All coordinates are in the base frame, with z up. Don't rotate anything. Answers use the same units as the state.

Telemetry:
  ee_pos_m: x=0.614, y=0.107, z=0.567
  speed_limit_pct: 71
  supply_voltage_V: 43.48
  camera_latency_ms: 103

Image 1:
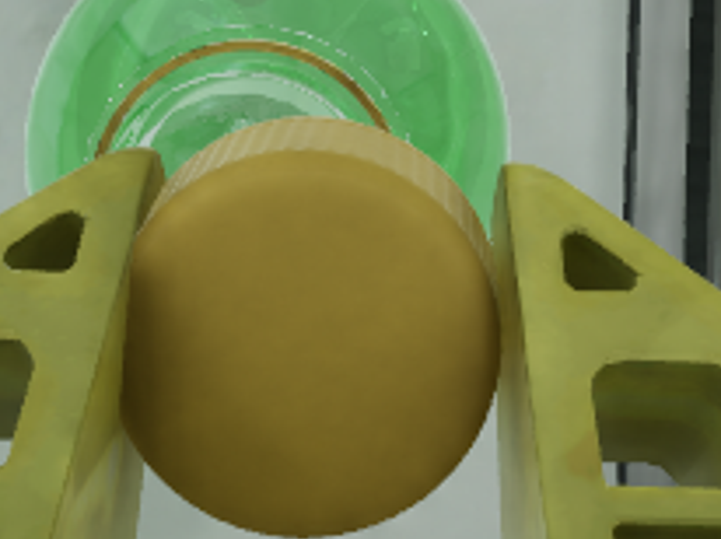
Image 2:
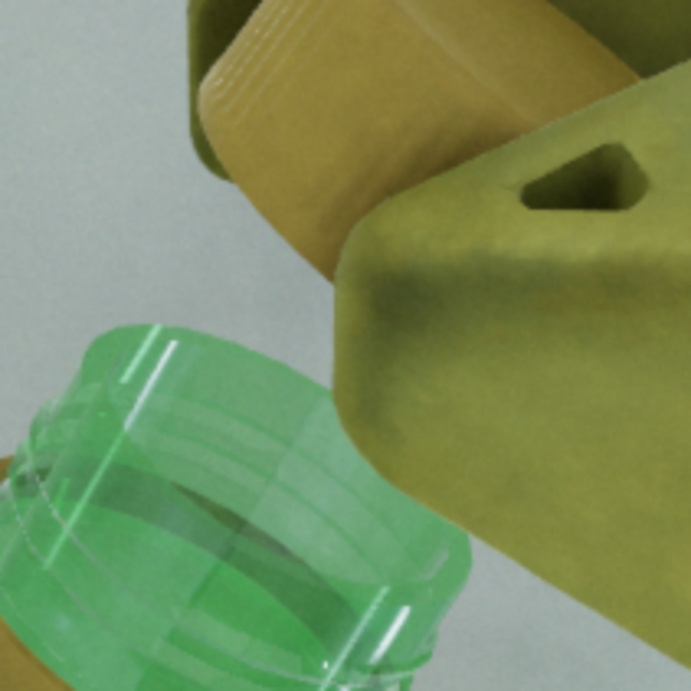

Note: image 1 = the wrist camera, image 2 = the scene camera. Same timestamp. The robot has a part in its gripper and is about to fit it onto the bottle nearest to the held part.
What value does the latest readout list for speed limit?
71%
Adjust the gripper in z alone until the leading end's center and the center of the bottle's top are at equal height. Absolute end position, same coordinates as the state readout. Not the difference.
x=0.614, y=0.107, z=0.555
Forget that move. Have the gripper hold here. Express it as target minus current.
x=0.000, y=0.000, z=0.000
